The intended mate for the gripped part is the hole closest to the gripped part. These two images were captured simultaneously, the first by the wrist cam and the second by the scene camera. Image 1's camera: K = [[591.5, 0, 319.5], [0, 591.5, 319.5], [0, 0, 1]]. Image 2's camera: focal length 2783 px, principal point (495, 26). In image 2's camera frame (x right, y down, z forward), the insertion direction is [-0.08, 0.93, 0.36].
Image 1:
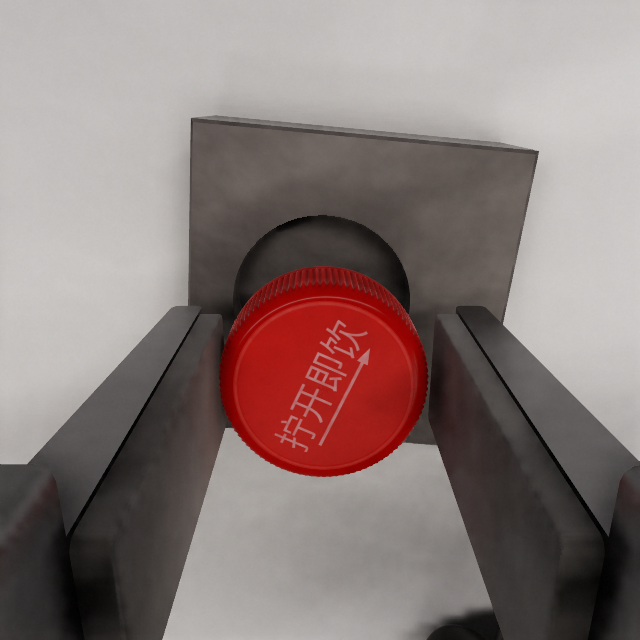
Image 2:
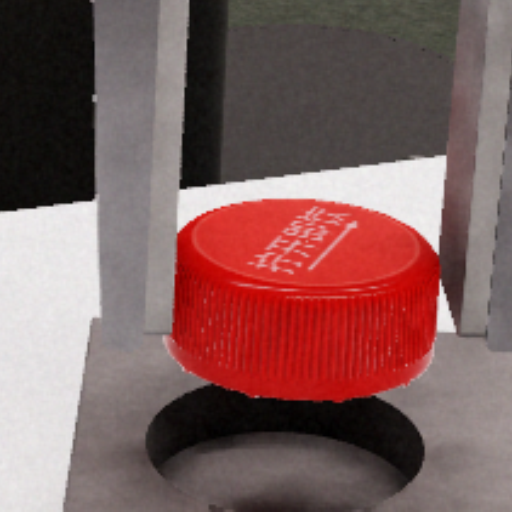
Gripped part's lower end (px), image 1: (322, 358)
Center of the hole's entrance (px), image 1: (321, 303)
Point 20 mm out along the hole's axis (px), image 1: (320, 346)
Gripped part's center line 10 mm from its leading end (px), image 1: (323, 381)
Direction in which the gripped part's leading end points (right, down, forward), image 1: [-0.01, -0.28, 0.96]
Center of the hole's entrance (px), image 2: (285, 443)
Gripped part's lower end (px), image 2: (299, 346)
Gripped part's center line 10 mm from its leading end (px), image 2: (304, 262)
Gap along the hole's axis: 15 mm
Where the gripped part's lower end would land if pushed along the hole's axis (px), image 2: (291, 462)
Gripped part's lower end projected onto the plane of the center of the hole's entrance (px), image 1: (323, 325)
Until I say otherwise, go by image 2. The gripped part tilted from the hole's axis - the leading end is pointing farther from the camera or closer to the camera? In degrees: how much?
Closer, 4.1°
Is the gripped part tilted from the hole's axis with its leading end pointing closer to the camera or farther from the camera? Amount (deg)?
Closer, 4.1°
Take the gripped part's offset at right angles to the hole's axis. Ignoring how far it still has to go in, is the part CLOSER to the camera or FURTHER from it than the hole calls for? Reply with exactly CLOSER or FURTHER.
CLOSER
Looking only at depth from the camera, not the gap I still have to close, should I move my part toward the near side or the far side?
Toward the far side.
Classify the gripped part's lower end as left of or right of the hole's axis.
Right
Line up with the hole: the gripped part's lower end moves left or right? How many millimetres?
Left, 1 mm
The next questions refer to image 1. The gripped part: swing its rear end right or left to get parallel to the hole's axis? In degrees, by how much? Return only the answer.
Left, 0.8°
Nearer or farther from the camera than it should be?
farther
